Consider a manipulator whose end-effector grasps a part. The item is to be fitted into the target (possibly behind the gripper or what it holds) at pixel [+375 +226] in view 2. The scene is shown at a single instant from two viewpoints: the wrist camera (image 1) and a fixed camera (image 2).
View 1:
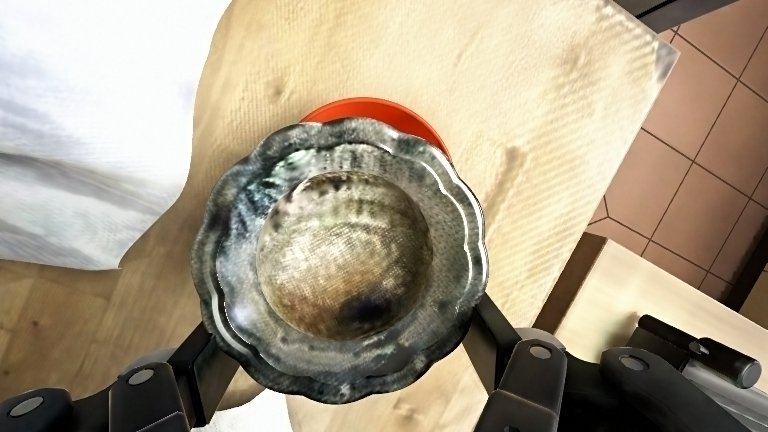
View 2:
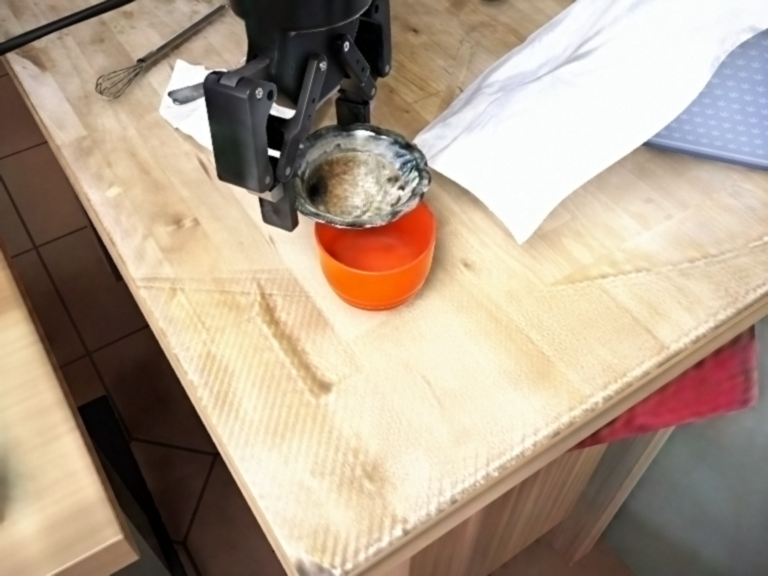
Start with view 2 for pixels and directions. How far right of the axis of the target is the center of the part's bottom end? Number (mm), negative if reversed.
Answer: -12.2
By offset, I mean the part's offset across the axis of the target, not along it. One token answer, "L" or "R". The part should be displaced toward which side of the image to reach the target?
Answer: R
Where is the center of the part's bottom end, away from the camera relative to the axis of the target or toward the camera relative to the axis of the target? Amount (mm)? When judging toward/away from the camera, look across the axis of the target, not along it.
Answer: away, 17.4 mm
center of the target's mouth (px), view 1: [367, 196]
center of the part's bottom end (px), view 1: [346, 246]
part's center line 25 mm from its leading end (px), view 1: [348, 264]
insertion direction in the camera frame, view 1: [-0.16, -0.16, 0.98]
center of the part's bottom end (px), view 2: [355, 205]
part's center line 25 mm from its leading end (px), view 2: [355, 175]
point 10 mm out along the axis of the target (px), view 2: [375, 215]
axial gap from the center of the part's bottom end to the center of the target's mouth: 0.7 mm
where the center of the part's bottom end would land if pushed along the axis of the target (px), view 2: [355, 206]
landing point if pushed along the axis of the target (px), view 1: [346, 245]
